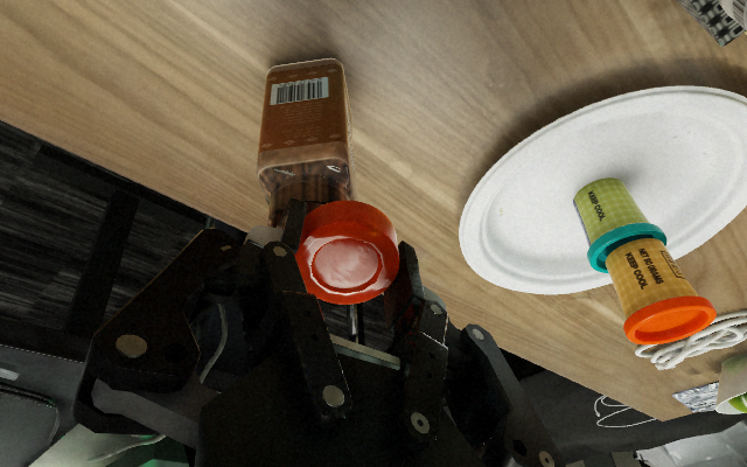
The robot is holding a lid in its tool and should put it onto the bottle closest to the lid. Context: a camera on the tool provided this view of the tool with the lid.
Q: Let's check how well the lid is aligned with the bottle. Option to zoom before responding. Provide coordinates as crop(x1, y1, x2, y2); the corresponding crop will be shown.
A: crop(200, 130, 490, 420)
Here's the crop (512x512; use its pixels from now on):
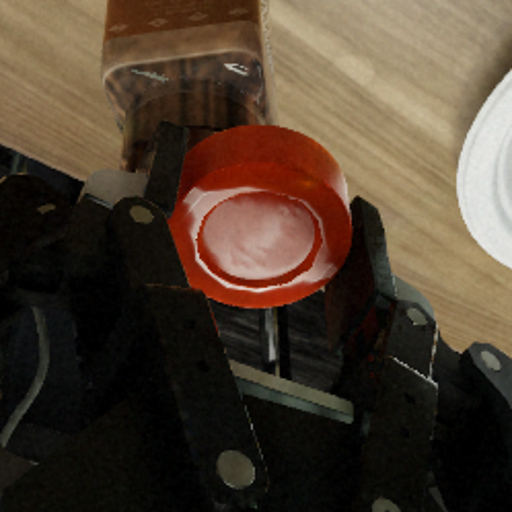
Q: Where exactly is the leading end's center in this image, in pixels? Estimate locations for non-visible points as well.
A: (258, 200)
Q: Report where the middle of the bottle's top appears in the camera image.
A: (194, 174)
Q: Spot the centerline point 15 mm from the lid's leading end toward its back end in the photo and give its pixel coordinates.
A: (259, 238)
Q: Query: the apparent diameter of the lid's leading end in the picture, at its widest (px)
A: 179 px
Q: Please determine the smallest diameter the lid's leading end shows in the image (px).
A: 144 px
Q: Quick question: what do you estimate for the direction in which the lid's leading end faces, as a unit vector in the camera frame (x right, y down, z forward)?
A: [-0.06, -0.57, 0.82]
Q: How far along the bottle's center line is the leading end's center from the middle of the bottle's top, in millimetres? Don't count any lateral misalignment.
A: 9.0 mm
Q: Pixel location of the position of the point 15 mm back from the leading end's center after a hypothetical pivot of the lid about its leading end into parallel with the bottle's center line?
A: (260, 250)
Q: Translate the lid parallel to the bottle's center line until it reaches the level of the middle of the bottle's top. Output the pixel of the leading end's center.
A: (256, 172)
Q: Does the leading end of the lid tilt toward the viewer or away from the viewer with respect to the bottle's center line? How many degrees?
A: Away, 17°
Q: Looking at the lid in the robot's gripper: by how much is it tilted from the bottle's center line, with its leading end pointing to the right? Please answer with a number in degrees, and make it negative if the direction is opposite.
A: 1
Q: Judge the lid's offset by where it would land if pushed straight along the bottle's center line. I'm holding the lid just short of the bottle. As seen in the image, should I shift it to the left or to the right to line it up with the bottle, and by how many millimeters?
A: To the left, 15.8 mm
